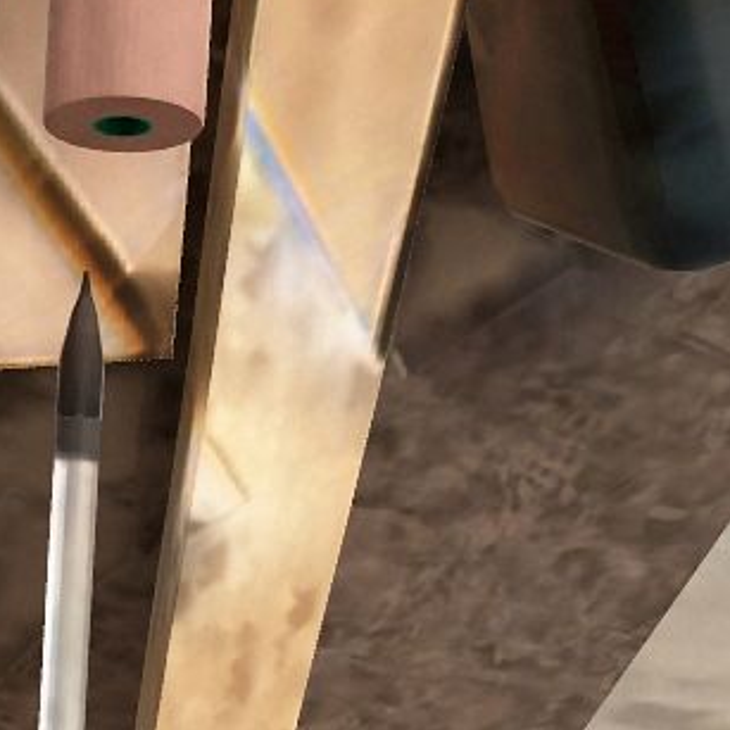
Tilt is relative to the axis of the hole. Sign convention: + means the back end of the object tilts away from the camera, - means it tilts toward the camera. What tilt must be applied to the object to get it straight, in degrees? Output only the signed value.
+3
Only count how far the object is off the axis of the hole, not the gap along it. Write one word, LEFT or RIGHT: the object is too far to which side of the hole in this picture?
LEFT
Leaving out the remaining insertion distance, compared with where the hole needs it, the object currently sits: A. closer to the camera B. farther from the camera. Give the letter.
B
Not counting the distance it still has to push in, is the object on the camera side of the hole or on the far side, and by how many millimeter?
On the far side, 3 mm.
